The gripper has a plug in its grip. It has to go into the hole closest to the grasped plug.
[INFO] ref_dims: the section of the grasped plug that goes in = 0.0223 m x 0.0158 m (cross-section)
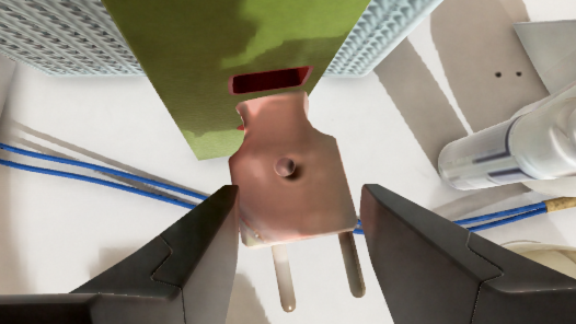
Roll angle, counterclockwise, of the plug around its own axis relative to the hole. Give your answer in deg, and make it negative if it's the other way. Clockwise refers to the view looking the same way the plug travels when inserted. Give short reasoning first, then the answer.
Across its leading end, its midline runs from (239, 110) to (307, 95)
Matched to the hole, that would run from (238, 106) to (306, 99)
So it's rolled about 14° counterclockwise
Final answer: 14
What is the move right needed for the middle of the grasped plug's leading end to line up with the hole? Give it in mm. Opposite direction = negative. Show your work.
Leading end at (272, 103), hole at (269, 81)
Gap along the axis ≈ 7.4 mm
Pushed straight in, it lands at (268, 80)
Its miss has a component of 0.6 px left
Scale that way ≈ 3.13 px/mm
Offset = 0.6 / 3.13 = 0.2 mm
Final answer: 0.2
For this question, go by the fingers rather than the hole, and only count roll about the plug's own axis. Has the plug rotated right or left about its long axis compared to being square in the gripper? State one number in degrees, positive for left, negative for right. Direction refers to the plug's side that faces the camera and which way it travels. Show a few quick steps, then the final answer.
Across its leading end, its midline runs from (239, 110) to (307, 95)
Square in the fingers, that would run from (238, 107) to (307, 98)
So it's rolled about 10° left
Final answer: 10
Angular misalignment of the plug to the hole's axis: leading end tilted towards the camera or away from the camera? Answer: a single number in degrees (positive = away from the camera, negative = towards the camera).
10
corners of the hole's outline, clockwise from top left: (232, 76), (310, 66), (300, 85), (232, 94)
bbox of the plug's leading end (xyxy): [232, 84, 308, 119]
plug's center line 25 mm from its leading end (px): (286, 179)
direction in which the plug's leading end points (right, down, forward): [-0.17, -0.92, 0.36]
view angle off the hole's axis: 71 deg
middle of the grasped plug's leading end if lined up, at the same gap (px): (273, 103)
